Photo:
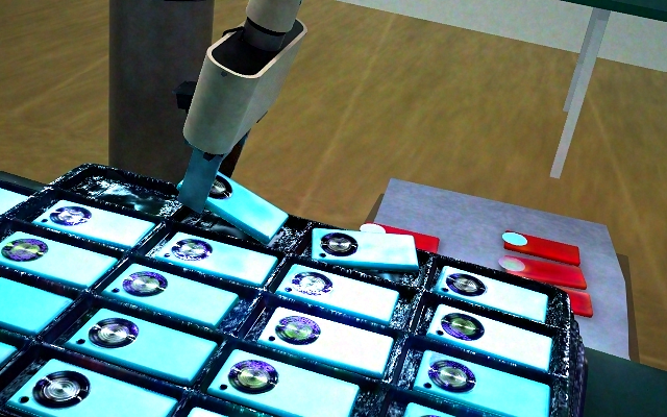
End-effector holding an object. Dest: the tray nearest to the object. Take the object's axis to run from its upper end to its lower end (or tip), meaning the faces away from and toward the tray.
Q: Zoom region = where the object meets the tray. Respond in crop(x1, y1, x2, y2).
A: crop(30, 40, 340, 350)
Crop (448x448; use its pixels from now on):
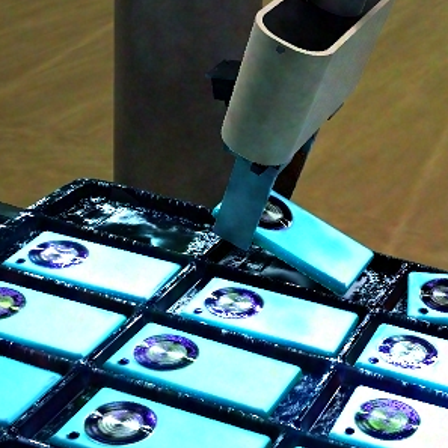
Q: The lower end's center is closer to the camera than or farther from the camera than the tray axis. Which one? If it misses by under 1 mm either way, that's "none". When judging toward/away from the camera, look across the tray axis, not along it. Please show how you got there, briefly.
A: Lower end at [293, 238], tray at [306, 260]
Gap along the axis ≈ 20.1 mm
Pushed straight in, it lands at [291, 263]
Its miss has a component of 3.7 px closer to the camera
Scale that way ≈ 0.7 px/mm
Offset = 3.7 / 0.7 = 5.3 mm
Answer: closer
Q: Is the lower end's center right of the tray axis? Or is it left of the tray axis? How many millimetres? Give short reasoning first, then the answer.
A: Lower end at [293, 238], tray at [306, 260]
Gap along the axis ≈ 20.1 mm
Pushed straight in, it lands at [291, 263]
Its miss has a component of 14.5 px left
Scale that way ≈ 1.43 px/mm
Offset = 14.5 / 1.43 = 10.1 mm
Answer: 10.1 mm left
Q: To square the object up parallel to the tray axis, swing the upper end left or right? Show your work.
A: Lower end at [293, 238]
10 mm back along its center line: [298, 227]
If it were straight, that would be at [294, 225]
The difference has a component of 4.0 px right
At about 1.46 px/mm, that's 4.0 / 1.46 = 2.7 mm
Its upper end leans asin(2.7 / 10) = 16° that way, so its lower end points left
Answer: left
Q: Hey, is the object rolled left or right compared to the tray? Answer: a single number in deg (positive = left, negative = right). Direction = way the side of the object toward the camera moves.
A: 1
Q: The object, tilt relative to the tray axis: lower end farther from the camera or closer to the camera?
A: farther
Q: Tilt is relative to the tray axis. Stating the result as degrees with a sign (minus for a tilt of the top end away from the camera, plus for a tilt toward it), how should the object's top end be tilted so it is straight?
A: -11°
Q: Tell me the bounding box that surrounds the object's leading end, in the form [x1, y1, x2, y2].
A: [209, 181, 373, 298]
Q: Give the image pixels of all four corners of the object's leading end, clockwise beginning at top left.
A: [209, 216], [247, 181], [373, 259], [342, 298]
